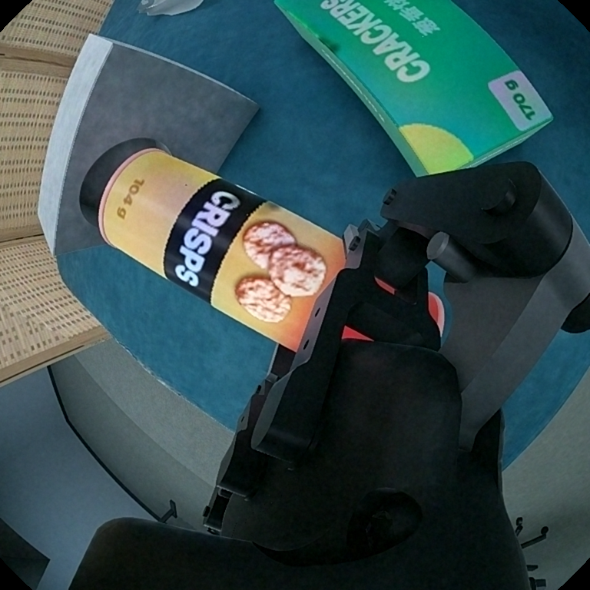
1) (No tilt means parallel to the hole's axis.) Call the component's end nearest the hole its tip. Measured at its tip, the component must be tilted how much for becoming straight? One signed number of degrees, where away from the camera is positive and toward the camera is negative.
+4°

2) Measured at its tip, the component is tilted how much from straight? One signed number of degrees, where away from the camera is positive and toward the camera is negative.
-4°

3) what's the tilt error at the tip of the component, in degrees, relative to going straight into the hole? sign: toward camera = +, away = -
+4°

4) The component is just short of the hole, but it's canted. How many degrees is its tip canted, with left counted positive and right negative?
+18°
